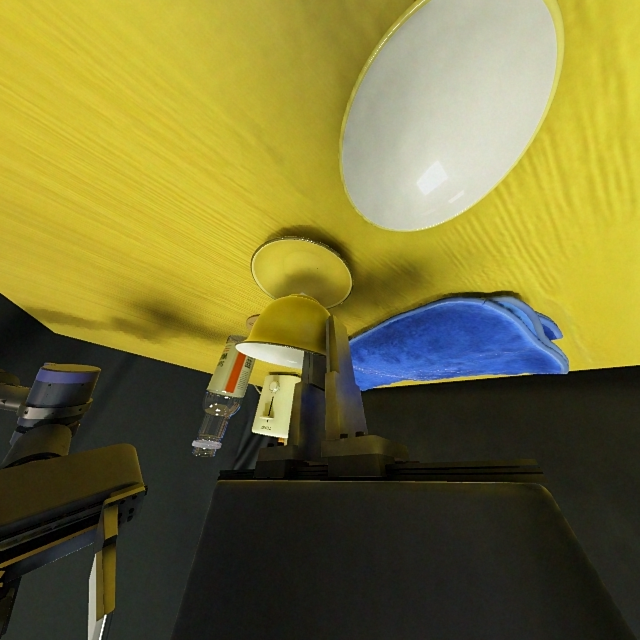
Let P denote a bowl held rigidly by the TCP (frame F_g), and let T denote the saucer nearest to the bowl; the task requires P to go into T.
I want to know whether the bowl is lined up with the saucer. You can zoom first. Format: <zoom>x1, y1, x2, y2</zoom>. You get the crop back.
<zoom>220, 190, 410, 380</zoom>
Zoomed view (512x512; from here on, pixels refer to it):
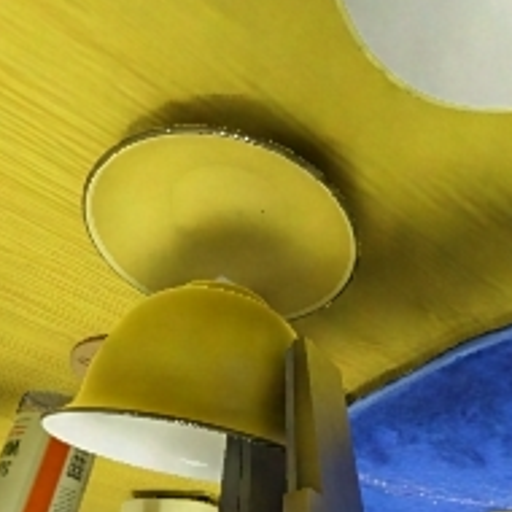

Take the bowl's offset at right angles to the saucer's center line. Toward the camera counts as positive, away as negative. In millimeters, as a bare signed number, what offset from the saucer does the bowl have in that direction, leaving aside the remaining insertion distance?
-14

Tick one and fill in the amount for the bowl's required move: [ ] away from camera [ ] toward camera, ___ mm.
Toward camera, 14 mm

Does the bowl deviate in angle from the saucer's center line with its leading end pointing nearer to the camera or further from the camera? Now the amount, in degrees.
8° nearer

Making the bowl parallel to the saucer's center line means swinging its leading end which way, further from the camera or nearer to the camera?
further

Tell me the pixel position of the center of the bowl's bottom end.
[224, 304]

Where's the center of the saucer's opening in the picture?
[220, 249]

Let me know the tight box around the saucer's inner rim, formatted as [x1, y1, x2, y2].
[88, 136, 352, 323]

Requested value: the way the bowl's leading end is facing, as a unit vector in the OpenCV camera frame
[0.17, -0.91, 0.39]

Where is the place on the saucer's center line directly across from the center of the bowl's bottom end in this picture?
[213, 277]

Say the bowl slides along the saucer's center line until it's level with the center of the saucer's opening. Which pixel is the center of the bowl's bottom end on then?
[230, 278]
